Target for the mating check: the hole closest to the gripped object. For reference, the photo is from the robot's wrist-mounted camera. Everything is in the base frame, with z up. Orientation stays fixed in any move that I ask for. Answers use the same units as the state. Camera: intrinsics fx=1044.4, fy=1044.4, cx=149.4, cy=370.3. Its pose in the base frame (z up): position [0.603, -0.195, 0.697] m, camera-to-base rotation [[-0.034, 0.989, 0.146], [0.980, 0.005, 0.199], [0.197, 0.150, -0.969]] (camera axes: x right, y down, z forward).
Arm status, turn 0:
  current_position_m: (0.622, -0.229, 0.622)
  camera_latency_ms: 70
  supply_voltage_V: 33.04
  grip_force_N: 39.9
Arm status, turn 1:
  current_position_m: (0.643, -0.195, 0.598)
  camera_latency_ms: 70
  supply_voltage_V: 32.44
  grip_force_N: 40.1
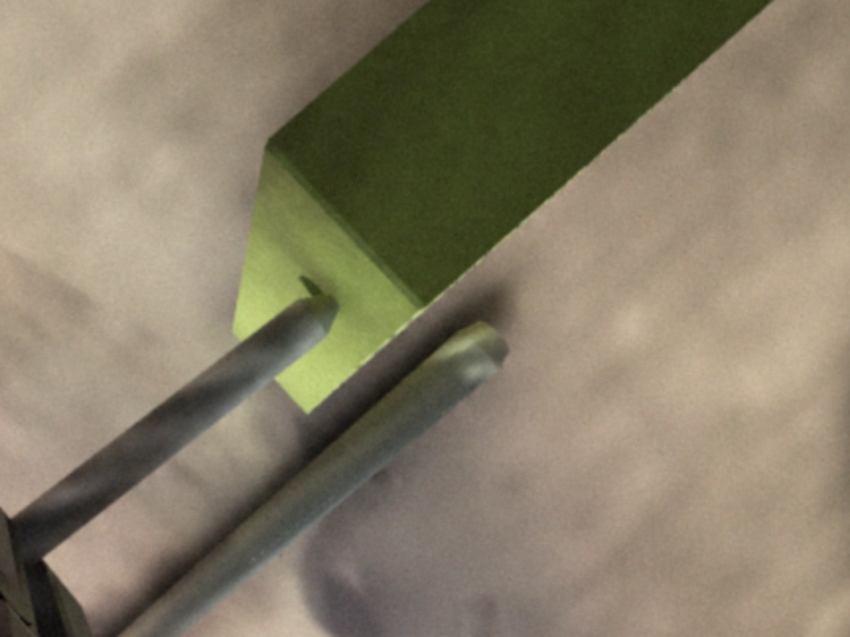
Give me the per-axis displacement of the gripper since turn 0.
(0.021, 0.034, -0.024)
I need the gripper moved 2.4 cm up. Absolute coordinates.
(0.643, -0.195, 0.622)
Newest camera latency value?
70 ms
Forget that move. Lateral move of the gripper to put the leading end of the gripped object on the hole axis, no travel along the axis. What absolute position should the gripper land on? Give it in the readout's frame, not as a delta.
(0.643, -0.195, 0.592)
